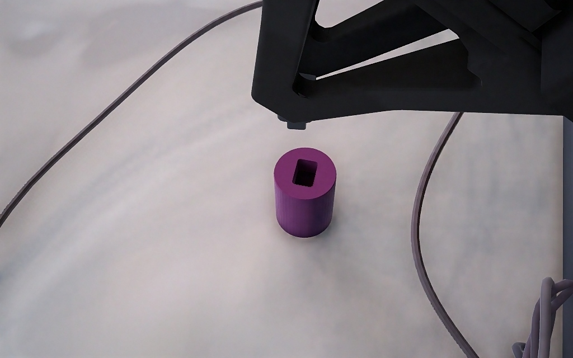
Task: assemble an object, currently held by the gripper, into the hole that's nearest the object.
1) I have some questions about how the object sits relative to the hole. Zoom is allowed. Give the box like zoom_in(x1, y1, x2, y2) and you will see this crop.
zoom_in(210, 70, 360, 220)
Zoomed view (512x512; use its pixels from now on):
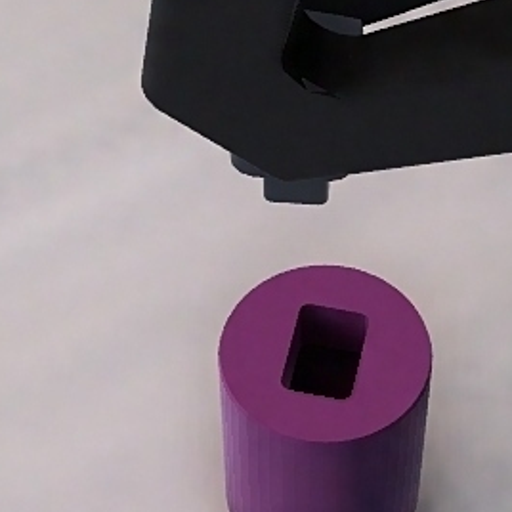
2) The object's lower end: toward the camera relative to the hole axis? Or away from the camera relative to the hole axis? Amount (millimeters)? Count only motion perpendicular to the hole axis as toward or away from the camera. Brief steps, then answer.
Bottom at (299, 163), hole at (325, 351)
Gap along the axis ≈ 24.0 mm
Pushed straight in, it lands at (299, 320)
Its miss has a component of 29.8 px away from the camera
Scale that way ≈ 8.85 px/mm
Offset = 29.8 / 8.85 = 3.4 mm
=> 3.4 mm away
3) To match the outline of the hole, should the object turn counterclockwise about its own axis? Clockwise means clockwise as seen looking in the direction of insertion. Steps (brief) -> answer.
Across its bottom, its midline runs from (267, 161) to (331, 165)
Matched to the hole, that would run from (268, 158) to (331, 169)
So it's rolled about 7° counterclockwise
=> No
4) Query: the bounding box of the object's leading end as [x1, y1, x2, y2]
[262, 122, 336, 205]
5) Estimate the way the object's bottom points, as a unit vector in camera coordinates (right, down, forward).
[0.02, 0.55, 0.84]
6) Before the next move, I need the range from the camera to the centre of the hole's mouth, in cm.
19.1 cm
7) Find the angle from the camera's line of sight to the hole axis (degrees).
33
